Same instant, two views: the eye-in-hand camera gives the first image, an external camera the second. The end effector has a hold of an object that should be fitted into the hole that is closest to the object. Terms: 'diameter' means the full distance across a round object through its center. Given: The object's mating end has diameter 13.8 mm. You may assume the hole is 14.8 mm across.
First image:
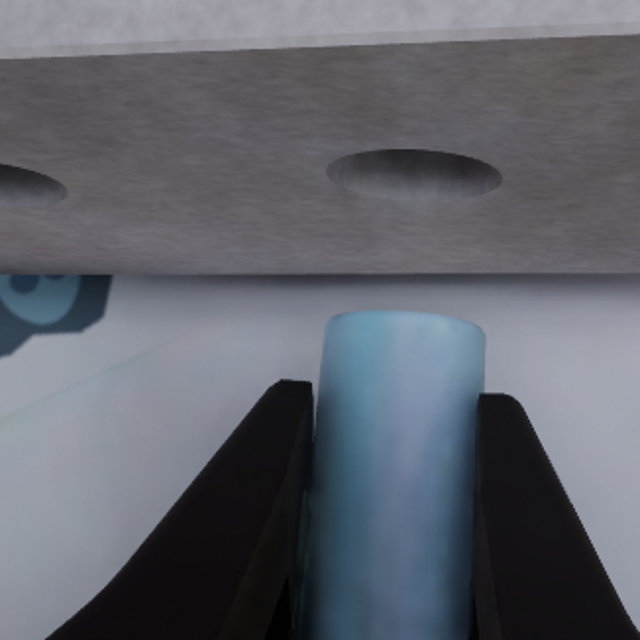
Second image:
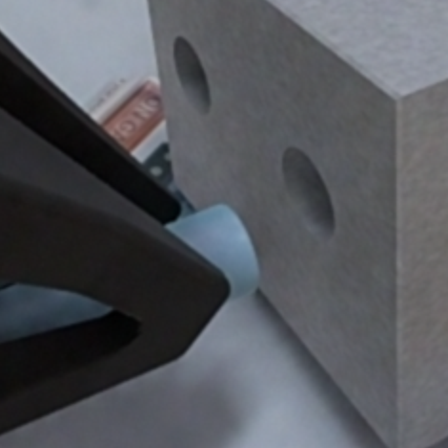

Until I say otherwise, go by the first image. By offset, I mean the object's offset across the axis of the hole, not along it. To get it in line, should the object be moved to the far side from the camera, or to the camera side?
To the camera side, 6 mm.
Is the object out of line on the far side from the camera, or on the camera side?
On the far side from the camera, 6 mm.
